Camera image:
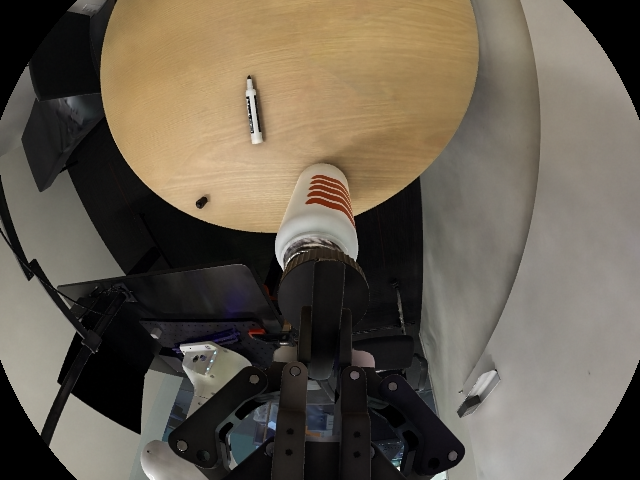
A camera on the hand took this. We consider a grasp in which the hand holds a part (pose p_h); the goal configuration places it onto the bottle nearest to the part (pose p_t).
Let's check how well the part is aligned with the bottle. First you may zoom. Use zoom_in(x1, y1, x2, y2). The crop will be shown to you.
zoom_in(180, 190, 440, 450)
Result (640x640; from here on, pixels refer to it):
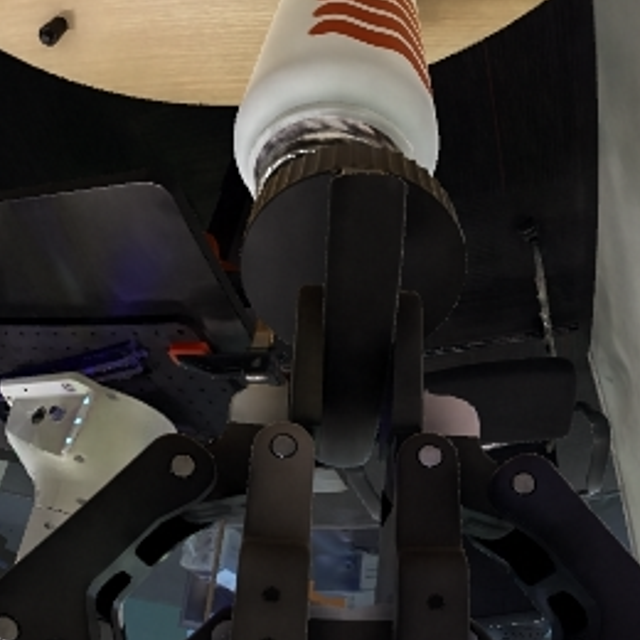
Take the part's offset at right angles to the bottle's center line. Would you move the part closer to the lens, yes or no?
No
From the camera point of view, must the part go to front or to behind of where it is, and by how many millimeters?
To behind, 14.5 mm
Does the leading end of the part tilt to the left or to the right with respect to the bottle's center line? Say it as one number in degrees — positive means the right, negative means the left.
-1
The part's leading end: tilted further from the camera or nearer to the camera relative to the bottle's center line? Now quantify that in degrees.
17° further
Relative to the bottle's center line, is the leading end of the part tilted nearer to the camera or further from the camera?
further
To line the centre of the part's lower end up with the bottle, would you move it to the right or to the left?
left
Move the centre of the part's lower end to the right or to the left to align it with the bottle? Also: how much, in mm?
9.2 mm left
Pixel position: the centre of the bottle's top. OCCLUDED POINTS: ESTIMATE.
[329, 207]
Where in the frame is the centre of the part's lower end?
[353, 242]
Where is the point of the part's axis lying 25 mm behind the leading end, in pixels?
[353, 283]
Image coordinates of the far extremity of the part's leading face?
[346, 327]
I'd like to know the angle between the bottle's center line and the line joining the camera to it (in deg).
42
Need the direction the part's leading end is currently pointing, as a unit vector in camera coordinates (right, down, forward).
[0.01, -0.28, 0.96]
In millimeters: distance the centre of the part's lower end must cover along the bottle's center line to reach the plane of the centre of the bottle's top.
32.3 mm
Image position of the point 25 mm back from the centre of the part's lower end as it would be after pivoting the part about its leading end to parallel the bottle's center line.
[350, 301]
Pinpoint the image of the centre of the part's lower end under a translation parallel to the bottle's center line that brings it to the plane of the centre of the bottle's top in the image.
[356, 180]
